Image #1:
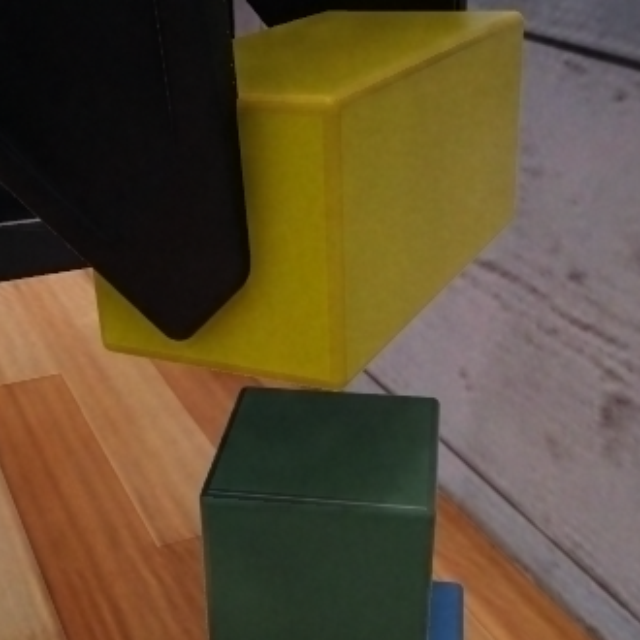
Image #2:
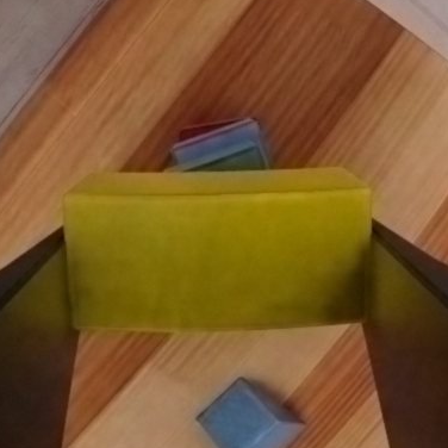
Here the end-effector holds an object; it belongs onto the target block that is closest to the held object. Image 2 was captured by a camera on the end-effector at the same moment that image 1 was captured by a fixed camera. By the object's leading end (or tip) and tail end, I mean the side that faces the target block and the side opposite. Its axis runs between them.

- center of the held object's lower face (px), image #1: (335,279)
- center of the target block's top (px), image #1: (327,440)
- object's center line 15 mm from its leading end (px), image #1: (331,160)
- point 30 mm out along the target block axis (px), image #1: (329,224)
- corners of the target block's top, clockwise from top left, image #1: (240,383), (439,394), (435,510), (197,493)
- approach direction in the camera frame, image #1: [0.02, 0.88, 0.48]
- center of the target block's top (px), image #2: (225,212)
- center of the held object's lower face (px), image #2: (218,230)
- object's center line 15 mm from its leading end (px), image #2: (218,247)
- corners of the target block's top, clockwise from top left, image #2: (157,181), (257,145), (293,242), (194,278)
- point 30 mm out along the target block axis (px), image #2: (231,235)
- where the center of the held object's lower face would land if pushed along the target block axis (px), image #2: (215,214)
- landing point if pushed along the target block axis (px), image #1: (333,430)
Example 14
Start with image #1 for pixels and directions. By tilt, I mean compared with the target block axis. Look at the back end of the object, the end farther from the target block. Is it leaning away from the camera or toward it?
Away
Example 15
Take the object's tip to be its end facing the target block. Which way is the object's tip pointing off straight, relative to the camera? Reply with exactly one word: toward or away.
toward
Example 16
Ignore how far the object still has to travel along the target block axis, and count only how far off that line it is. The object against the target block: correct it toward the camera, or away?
toward the camera
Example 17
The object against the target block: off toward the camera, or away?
away
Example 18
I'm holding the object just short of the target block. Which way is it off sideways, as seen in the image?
Right.
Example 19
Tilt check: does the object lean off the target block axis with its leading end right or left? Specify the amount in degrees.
right, 2.1°
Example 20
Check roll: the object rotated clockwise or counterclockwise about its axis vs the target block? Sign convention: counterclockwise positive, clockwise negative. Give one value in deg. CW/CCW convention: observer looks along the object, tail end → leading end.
-18.5
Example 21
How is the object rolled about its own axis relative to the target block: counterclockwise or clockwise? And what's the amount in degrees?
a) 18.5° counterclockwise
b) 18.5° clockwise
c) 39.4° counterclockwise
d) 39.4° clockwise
b
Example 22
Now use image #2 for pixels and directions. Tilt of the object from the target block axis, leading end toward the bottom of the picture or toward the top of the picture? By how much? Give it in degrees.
up, 3.0°
